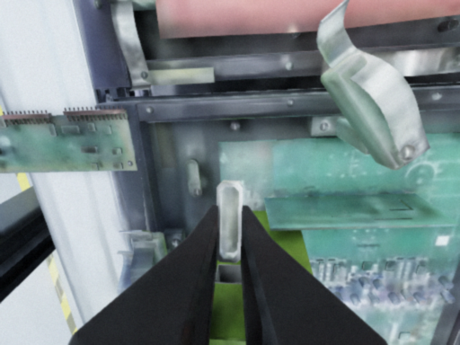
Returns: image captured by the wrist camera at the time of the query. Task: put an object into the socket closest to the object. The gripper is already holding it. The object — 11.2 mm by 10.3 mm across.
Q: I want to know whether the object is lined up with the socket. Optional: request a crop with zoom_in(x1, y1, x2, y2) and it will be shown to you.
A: zoom_in(130, 140, 320, 330)
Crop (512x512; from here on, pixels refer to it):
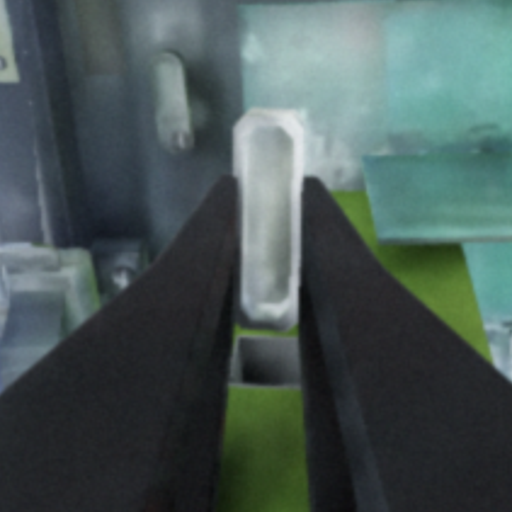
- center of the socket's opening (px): (269, 360)
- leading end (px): (267, 317)
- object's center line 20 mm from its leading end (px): (269, 203)
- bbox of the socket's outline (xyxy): [230, 337, 305, 386]
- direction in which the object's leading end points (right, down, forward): [-0.02, 0.99, 0.11]
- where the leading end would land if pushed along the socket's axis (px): (270, 371)
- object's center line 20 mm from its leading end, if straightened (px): (261, 217)
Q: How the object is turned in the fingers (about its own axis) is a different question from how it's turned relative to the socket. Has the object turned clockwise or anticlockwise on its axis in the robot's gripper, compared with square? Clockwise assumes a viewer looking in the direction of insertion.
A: clockwise
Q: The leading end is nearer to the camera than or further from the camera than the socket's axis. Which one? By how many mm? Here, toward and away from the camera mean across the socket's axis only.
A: 2.7 mm nearer
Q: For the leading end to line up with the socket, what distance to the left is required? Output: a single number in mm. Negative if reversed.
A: 0.1
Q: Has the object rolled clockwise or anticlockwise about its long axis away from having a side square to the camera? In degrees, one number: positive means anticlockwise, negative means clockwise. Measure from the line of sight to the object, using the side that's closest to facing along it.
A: -5
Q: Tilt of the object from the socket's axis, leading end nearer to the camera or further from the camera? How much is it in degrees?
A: 15 degrees nearer
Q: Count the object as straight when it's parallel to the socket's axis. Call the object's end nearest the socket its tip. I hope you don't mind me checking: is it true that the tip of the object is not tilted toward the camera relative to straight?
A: No
